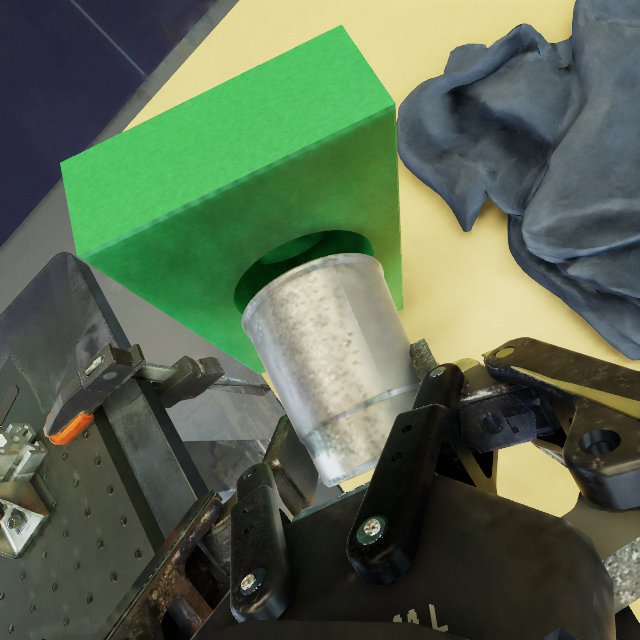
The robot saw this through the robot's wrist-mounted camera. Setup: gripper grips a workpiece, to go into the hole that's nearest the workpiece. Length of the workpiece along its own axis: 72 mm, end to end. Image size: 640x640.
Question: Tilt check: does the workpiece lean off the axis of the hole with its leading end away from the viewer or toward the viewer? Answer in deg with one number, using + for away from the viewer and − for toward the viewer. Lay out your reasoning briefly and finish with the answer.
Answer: If it were straight, the workpiece would be seen about 64° from end-on
It's seen about 66° from end-on
Its back end leans 66 - 64 = 2° away from the viewer, so its leading end points toward the viewer
Answer: -2
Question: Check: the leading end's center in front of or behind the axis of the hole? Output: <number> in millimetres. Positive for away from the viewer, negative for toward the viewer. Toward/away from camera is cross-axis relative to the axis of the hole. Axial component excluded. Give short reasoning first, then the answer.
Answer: Leading end at (313, 300), hole at (306, 281)
Gap along the axis ≈ 12.3 mm
Pushed straight in, it lands at (303, 277)
Its miss has a component of 5.1 px toward the viewer
Scale that way ≈ 1.08 px/mm
Offset = 5.1 / 1.08 = 4.7 mm
Answer: -4.7
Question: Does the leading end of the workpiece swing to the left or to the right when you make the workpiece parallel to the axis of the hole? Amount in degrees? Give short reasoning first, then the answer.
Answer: Leading end at (313, 300)
50 mm back along its center line: (362, 407)
If it were straight, that would be at (360, 407)
The difference has a component of 1.6 px to the right
At about 2.59 px/mm, that's 1.6 / 2.59 = 0.6 mm
Its back end leans asin(0.6 / 50) = 1° that way, so its leading end points to the left
Answer: right, 1 degree
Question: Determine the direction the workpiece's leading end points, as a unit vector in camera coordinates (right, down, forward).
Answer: [-0.38, -0.85, 0.37]
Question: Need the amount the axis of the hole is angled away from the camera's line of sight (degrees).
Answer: 62 degrees
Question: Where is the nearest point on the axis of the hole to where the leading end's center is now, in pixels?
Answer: (316, 304)
